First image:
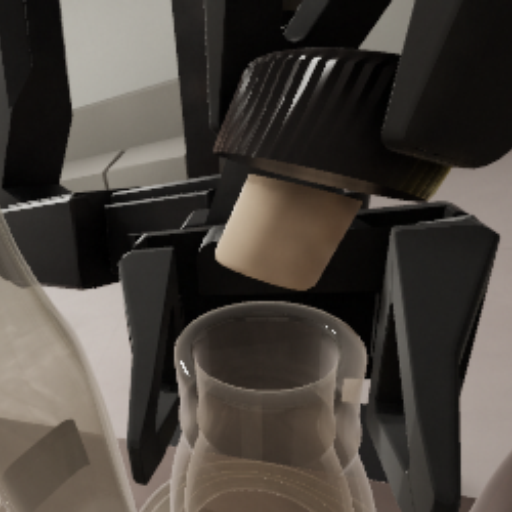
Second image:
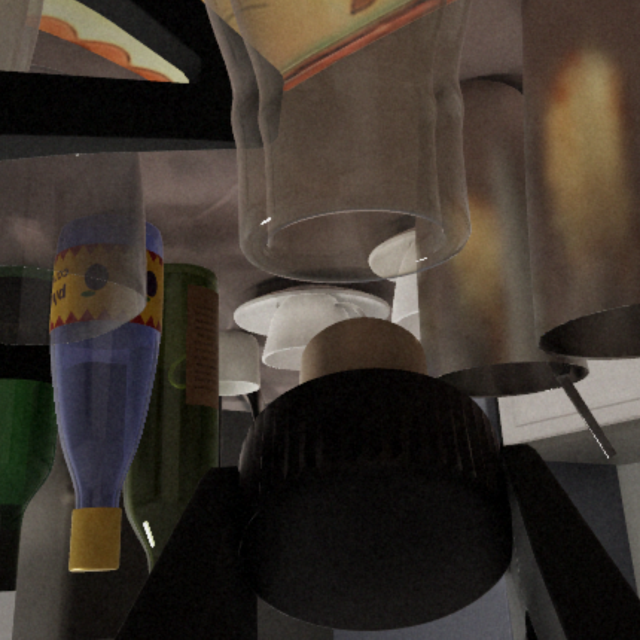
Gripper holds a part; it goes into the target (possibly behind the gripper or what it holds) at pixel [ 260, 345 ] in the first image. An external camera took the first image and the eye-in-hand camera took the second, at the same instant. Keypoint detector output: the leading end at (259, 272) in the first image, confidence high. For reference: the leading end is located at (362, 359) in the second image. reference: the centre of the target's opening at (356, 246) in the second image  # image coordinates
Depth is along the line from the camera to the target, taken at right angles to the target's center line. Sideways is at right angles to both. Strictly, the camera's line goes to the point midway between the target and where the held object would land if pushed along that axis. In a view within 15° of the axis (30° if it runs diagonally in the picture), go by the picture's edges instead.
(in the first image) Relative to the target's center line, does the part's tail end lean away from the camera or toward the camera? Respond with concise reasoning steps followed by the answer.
If it were straight, the part would be seen about 61° from end-on
It's seen about 82° from end-on
Its tail end leans 82 - 61 = 21° away from the camera, so its leading end points toward the camera
=> away

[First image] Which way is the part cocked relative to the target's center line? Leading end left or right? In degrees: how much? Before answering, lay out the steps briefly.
Leading end at (259, 272)
20 mm back along its center line: (326, 140)
If it were straight, that would be at (258, 144)
The difference has a component of 73.2 px right
At about 8.75 px/mm, that's 73.2 / 8.75 = 8.4 mm
Its tail end leans asin(8.4 / 20) = 25° that way, so its leading end points left
=> left, 25 degrees
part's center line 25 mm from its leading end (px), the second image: (375, 537)
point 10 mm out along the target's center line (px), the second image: (360, 321)
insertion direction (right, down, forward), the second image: [-0.06, -0.92, 0.39]
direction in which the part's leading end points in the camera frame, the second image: [-0.04, -0.58, 0.82]
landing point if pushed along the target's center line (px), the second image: (355, 246)
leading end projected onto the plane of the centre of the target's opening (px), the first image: (260, 344)
